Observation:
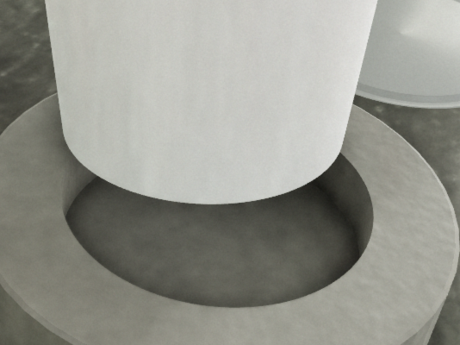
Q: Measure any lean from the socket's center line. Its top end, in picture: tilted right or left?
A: left
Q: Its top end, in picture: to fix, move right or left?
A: right
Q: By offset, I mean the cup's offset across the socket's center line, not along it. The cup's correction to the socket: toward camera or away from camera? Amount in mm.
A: Toward camera, 19.6 mm.
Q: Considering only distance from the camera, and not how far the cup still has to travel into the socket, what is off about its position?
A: It is too far from the camera
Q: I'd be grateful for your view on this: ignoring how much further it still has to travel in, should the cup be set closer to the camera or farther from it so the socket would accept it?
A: closer
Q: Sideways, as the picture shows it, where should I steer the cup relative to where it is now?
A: Further right
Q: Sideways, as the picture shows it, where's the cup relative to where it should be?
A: Too far left
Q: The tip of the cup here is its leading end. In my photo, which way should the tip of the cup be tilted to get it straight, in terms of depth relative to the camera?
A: Away from the camera
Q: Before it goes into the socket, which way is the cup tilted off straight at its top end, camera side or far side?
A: Far side
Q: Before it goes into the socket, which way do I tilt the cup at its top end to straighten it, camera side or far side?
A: Camera side
